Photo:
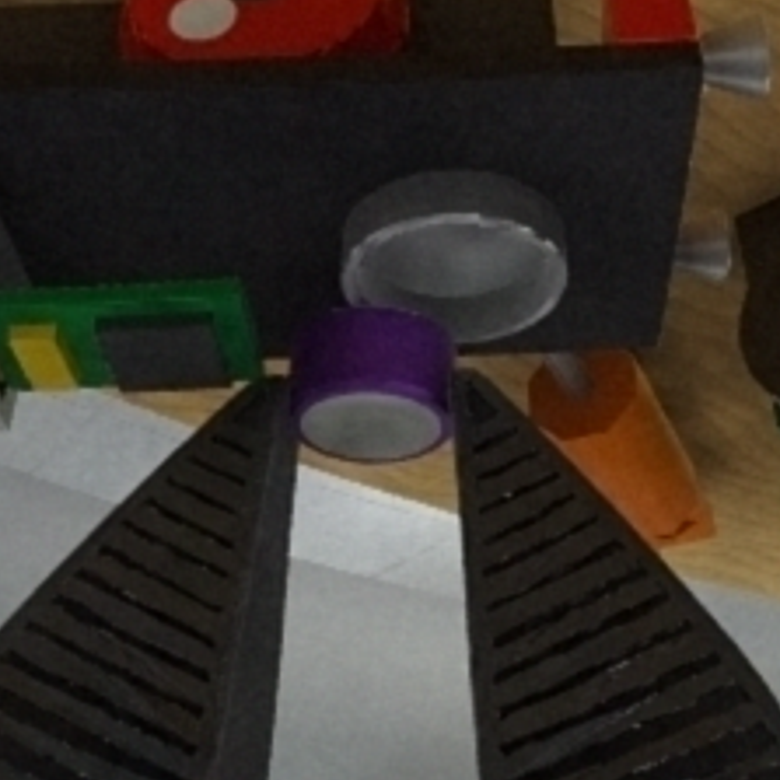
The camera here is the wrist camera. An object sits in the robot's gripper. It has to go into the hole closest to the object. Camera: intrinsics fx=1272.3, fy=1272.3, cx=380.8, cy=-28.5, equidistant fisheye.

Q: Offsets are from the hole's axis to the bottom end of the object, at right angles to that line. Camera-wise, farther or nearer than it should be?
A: Farther
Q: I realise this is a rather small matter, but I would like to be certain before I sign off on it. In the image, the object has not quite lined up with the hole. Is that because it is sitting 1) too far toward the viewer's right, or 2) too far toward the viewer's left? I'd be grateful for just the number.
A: 2
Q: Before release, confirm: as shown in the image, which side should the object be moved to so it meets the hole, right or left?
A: Right
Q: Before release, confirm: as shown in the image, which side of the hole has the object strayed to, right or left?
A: Left
